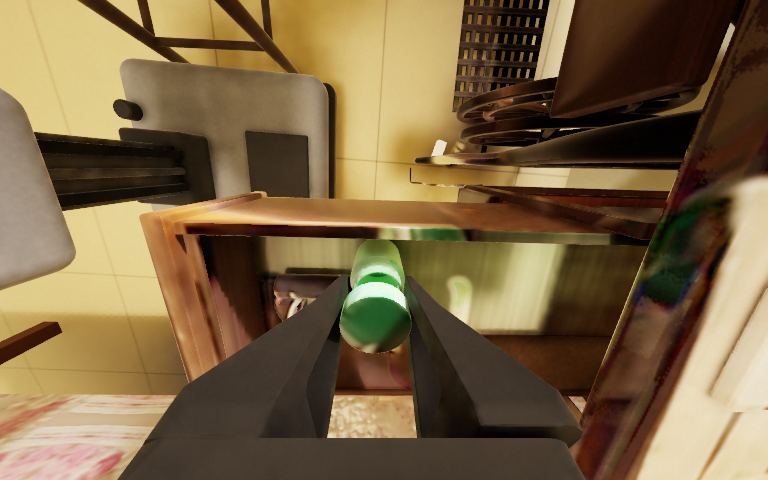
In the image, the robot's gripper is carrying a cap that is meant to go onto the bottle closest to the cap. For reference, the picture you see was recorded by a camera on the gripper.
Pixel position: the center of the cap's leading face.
x=375, y=309
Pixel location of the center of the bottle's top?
x=377, y=293
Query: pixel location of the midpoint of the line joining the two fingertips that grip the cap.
x=376, y=284
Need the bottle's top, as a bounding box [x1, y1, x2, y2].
[352, 270, 402, 315]
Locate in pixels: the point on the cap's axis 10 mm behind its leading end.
x=375, y=325
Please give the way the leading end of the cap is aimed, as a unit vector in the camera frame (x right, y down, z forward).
[-0.03, -0.36, 0.93]
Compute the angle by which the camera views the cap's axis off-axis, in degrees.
38
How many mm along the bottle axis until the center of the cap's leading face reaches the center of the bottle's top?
10.2 mm
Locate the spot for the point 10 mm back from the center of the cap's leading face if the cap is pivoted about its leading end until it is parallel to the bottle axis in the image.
x=375, y=324
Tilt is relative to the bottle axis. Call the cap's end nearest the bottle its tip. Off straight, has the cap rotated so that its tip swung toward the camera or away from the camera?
Toward the camera
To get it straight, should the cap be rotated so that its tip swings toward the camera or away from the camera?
Away from the camera
